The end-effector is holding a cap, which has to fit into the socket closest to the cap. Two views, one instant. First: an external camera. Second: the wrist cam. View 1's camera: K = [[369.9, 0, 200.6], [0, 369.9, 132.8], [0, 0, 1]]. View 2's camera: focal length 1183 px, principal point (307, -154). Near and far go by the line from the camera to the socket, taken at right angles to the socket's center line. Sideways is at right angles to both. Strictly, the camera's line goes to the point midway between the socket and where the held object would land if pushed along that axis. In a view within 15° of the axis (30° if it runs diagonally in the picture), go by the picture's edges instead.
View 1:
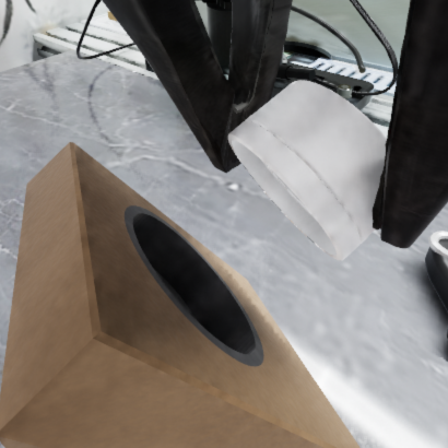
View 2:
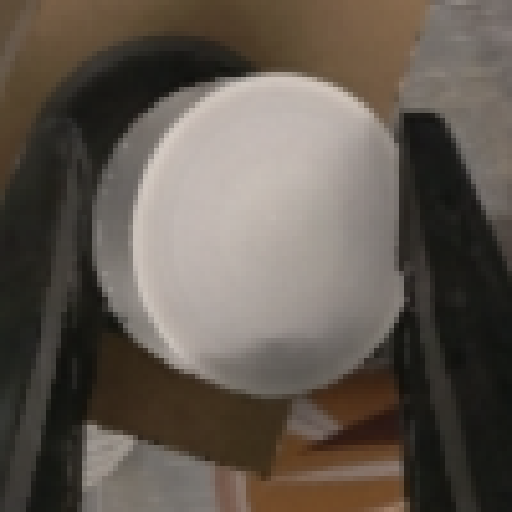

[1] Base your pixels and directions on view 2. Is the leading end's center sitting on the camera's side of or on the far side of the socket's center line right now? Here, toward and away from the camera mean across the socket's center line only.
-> Far side
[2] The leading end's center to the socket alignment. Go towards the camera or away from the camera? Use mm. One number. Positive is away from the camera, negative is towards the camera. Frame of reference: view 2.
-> -2.1
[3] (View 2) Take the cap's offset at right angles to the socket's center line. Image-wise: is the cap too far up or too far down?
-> Too far down
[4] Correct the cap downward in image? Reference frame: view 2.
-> No
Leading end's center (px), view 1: (279, 196)
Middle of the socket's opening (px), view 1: (194, 276)
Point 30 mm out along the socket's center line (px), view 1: (301, 169)
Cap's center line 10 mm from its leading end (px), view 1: (317, 162)
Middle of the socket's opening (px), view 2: (166, 183)
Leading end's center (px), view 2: (230, 222)
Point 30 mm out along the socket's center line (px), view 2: (236, 217)
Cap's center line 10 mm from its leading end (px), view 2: (260, 226)
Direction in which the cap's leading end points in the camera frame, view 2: [-0.37, 0.25, 0.90]
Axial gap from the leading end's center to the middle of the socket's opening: 23.1 mm
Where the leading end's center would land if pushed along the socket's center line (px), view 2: (177, 195)
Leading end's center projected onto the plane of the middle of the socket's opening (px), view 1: (194, 280)
